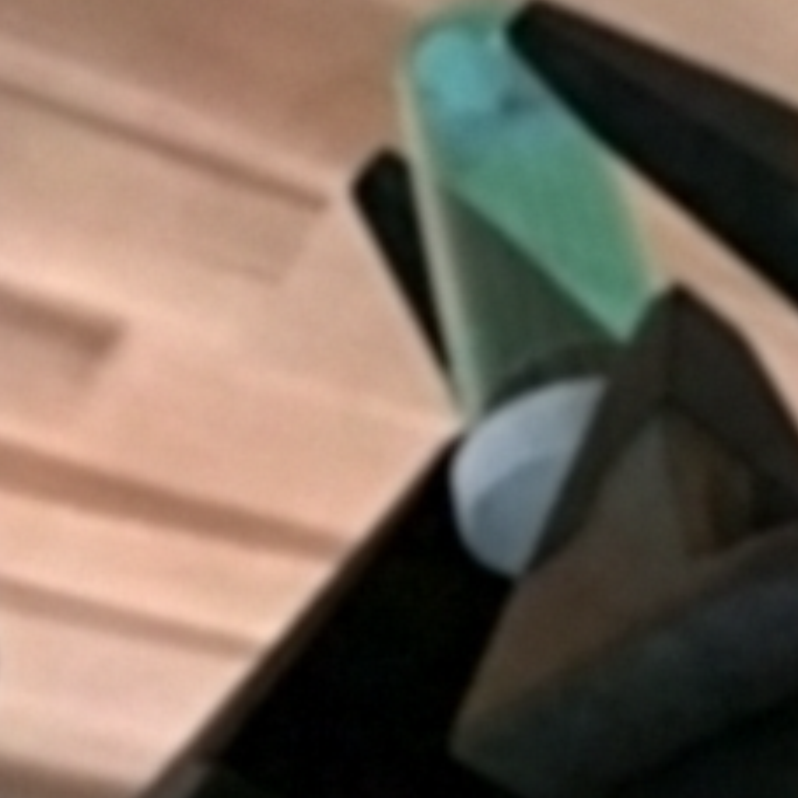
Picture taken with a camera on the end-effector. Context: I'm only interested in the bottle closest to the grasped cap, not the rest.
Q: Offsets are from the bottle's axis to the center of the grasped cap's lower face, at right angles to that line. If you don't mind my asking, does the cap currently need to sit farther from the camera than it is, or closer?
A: closer
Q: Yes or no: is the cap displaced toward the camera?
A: No
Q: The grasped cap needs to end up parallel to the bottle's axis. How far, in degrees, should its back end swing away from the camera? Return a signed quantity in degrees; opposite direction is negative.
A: -8
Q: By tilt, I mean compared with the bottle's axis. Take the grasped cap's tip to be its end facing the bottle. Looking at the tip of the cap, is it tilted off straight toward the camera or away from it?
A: Toward
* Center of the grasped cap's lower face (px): (588, 457)
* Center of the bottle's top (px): (584, 420)
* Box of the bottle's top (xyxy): [469, 335, 697, 498]
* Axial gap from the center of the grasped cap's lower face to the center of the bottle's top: 0.0025 m
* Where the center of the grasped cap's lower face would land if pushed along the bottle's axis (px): (583, 438)
